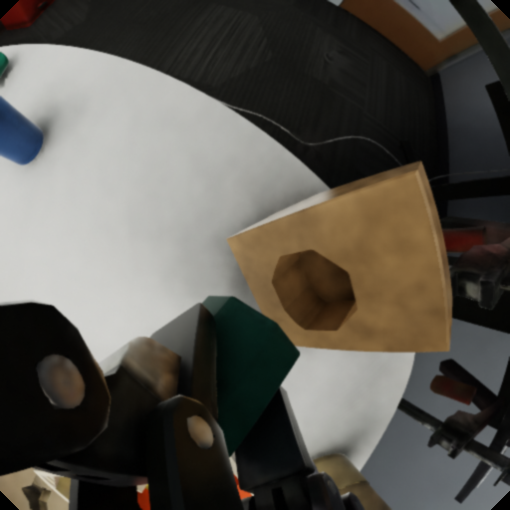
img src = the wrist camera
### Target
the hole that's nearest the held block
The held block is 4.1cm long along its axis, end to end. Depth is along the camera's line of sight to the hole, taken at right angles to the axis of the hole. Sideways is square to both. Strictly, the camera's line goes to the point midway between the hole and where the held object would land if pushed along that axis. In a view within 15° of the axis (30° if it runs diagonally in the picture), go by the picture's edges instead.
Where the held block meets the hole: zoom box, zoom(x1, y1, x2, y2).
zoom(130, 130, 410, 410)
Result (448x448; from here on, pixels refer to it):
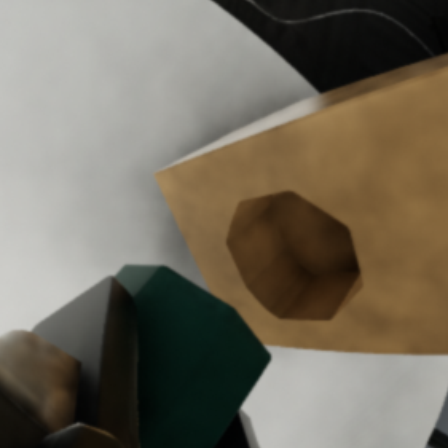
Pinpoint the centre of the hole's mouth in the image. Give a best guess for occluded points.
(290, 265)
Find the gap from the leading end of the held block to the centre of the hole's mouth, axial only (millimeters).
29
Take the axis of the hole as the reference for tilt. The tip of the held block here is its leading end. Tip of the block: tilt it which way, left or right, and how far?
10° to the right
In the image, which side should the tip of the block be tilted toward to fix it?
Right
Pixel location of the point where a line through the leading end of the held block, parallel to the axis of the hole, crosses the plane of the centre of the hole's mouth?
(265, 257)
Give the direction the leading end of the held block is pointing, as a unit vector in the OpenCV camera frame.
[0.56, -0.62, 0.55]
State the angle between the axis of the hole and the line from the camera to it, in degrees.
45
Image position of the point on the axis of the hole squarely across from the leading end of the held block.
(224, 334)
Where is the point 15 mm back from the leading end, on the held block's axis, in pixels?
(158, 372)
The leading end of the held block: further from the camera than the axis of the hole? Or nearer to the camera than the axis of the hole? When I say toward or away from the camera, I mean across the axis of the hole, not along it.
further
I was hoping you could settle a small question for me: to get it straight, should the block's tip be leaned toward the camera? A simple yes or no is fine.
No
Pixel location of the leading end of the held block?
(198, 321)
